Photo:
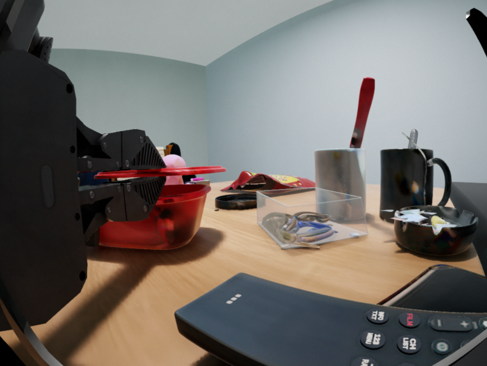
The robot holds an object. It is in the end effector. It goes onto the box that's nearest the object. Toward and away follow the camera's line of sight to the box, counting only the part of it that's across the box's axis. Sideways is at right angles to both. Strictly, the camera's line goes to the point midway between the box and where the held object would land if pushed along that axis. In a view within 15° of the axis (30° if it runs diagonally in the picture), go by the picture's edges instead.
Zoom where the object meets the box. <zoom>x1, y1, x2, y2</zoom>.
<zoom>0, 0, 300, 300</zoom>
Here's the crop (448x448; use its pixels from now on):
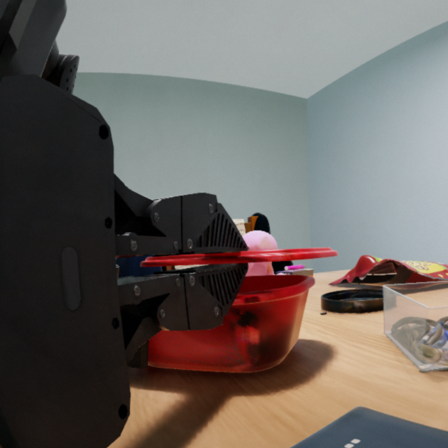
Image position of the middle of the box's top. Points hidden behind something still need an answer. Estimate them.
[209, 284]
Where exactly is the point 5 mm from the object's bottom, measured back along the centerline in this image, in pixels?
[236, 254]
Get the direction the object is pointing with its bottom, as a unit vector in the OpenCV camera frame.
[0.03, 1.00, 0.08]
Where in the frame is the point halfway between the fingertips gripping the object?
[227, 258]
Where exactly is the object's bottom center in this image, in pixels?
[236, 260]
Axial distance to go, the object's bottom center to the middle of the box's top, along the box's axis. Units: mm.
16.7 mm
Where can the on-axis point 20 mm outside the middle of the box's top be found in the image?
[207, 258]
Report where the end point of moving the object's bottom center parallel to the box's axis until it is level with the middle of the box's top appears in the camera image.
[237, 281]
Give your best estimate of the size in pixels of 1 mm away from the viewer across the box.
0.1
